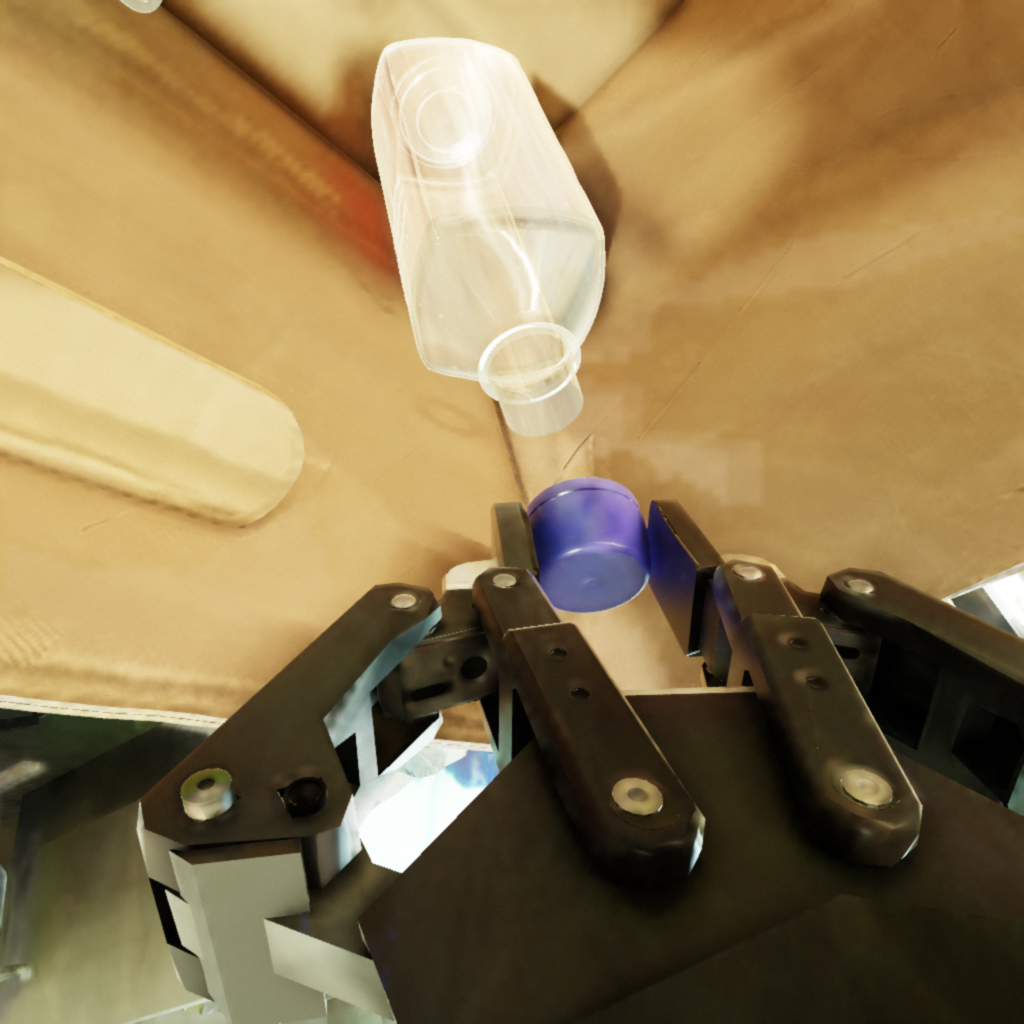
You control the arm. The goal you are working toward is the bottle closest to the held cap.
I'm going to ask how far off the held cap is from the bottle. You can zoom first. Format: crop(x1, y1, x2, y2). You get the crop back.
crop(400, 300, 770, 670)
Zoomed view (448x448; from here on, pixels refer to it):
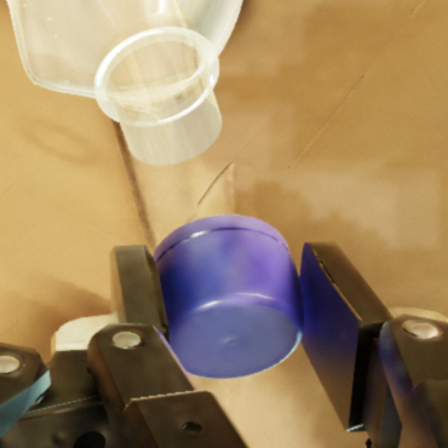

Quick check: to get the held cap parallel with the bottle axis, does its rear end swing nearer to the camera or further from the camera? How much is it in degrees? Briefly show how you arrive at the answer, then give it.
Leading end at (219, 260)
20 mm back along its center line: (231, 336)
If it were straight, that would be at (246, 340)
The difference has a component of 6.9 px nearer to the camera
At about 2.21 px/mm, that's 6.9 / 2.21 = 3.1 mm
Its rear end leans asin(3.1 / 20) = 9° that way, so its leading end points further from the camera
Answer: Further, 9°

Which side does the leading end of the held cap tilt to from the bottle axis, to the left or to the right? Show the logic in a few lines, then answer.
Leading end at (219, 260)
20 mm back along its center line: (231, 336)
If it were straight, that would be at (246, 340)
The difference has a component of 12.6 px to the left
At about 5.01 px/mm, that's 12.6 / 5.01 = 2.5 mm
Its rear end leans asin(2.5 / 20) = 7° that way, so its leading end points to the right
Answer: Right

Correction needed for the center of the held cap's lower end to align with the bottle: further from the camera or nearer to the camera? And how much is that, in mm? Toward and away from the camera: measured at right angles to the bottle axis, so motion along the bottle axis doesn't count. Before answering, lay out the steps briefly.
Leading end at (219, 260), bottle at (175, 133)
Gap along the axis ≈ 36.9 mm
Pushed straight on, it lands at (176, 135)
Its miss has a component of 2.1 px further from the camera
Scale that way ≈ 2.74 px/mm
Offset = 2.1 / 2.74 = 0.8 mm
Answer: Nearer, 0.8 mm

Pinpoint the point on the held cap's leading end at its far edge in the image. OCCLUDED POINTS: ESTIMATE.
(231, 301)

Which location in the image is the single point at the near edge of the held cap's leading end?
(205, 214)

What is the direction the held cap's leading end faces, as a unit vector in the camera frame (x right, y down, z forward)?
[-0.06, -0.75, 0.66]

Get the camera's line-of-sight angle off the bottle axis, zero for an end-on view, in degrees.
49°

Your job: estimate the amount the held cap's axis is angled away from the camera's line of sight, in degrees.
50°
